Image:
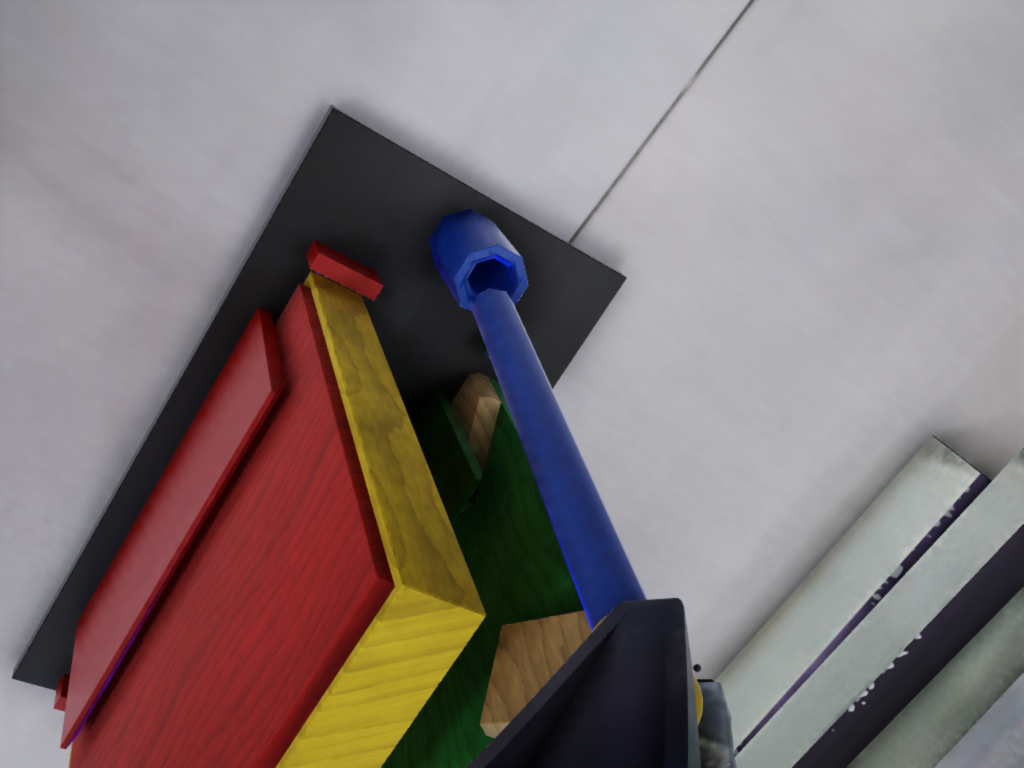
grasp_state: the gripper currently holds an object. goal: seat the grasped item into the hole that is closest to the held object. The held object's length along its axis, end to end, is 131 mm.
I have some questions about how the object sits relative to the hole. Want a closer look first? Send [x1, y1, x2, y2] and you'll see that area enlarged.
[350, 230, 520, 400]
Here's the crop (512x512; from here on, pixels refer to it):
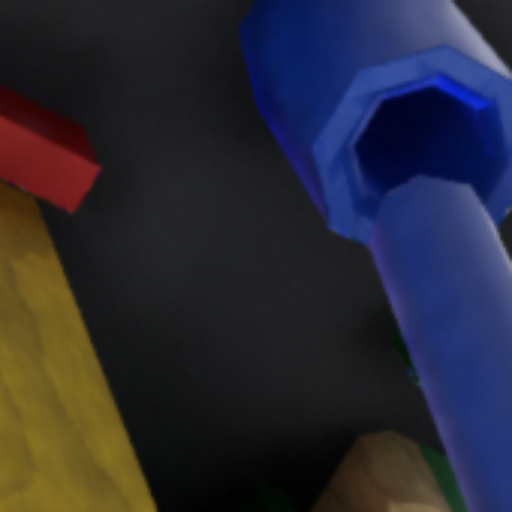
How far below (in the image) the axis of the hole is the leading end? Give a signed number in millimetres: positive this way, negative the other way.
-1.0
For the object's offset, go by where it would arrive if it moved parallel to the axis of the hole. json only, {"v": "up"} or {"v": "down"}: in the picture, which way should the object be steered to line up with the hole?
{"v": "down"}
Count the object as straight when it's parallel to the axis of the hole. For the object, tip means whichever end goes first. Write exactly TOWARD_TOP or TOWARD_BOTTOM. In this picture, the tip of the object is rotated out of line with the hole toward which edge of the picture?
TOWARD_TOP
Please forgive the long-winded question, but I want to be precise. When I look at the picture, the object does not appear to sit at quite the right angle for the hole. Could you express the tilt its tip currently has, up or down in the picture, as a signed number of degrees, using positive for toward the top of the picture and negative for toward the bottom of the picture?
+4°
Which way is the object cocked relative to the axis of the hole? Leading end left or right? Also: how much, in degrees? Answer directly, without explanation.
Right, 4 degrees
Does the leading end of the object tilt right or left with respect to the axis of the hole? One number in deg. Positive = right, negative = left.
4
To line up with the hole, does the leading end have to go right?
Yes
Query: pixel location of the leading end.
(423, 216)
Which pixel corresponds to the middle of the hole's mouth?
(425, 157)
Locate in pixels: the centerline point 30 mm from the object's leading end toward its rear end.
(500, 401)
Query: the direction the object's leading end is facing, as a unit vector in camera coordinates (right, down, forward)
[-0.19, -0.49, 0.85]
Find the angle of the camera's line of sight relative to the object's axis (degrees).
28 degrees
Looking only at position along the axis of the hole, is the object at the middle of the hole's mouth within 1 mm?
No
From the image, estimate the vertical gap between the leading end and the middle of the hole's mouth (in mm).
14.5 mm
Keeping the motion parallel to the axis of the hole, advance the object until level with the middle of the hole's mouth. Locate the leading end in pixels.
(379, 151)
